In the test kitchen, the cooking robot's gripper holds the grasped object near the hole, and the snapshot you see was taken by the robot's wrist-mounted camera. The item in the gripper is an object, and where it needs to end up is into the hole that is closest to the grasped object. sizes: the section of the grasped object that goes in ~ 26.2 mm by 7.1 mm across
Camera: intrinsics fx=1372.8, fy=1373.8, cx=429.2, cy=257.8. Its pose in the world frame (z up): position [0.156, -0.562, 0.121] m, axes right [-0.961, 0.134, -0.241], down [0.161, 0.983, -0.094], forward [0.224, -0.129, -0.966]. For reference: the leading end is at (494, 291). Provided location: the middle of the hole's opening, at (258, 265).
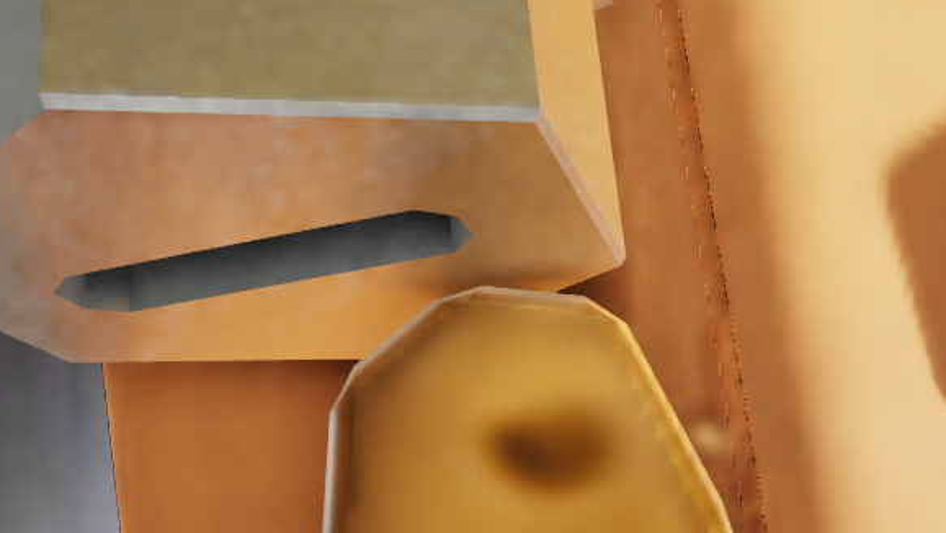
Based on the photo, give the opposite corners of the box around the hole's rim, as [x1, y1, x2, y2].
[60, 210, 469, 311]
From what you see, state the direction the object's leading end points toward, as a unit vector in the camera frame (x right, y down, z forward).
[-0.10, -0.93, 0.35]
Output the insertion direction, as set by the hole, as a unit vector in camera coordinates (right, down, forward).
[-0.08, -0.93, 0.35]
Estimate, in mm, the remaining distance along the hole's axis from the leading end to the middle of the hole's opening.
0.3 mm
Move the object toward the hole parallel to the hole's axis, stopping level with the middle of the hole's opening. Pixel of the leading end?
(494, 287)
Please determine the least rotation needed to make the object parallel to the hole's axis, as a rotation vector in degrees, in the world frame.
[0, 0, -1]
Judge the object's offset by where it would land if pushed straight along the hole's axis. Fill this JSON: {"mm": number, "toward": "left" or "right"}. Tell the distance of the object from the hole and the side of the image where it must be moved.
{"mm": 15.3, "toward": "left"}
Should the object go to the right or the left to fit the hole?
It should go to the left.
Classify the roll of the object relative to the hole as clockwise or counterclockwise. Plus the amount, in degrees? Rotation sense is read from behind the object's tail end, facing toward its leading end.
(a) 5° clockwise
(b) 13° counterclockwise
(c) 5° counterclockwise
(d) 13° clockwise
d
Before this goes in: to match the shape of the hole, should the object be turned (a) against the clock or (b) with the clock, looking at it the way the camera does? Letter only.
a
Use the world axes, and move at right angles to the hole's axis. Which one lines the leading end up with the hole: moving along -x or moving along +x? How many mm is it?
+x, 12.6 mm
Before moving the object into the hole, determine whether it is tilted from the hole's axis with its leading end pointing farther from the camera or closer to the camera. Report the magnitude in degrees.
0°
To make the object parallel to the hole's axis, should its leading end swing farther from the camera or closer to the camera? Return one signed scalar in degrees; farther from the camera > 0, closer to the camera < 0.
0
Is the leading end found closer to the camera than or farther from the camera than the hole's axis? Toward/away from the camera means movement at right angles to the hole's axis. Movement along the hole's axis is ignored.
Farther
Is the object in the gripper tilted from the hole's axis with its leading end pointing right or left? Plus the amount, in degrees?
Left, 1°
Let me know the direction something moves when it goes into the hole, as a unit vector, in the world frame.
[0.00, -0.97, -0.23]
